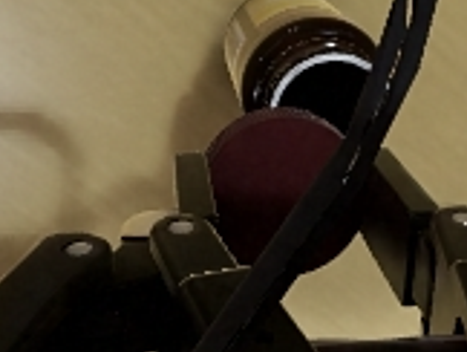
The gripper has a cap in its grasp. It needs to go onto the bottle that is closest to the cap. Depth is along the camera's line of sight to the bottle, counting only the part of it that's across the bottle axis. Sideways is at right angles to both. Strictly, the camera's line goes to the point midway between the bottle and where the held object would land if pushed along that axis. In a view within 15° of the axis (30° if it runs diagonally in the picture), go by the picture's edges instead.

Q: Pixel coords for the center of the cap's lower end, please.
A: (277, 185)
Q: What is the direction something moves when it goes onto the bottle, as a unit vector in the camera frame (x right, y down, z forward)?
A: [-0.02, -0.33, 0.95]
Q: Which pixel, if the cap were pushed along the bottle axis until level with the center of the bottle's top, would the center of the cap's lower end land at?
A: (263, 147)
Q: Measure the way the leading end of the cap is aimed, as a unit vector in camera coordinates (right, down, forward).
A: [-0.03, -0.21, 0.98]
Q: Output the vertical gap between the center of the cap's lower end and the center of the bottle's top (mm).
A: 24.9
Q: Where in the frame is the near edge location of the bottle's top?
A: (305, 61)
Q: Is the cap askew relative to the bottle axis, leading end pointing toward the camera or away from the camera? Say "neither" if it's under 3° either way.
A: Away
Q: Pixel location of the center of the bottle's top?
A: (331, 114)
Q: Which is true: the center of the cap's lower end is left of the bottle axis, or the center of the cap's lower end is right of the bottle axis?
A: Left
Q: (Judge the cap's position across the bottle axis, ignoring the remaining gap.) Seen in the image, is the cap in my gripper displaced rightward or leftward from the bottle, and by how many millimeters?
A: Leftward, 21.4 mm
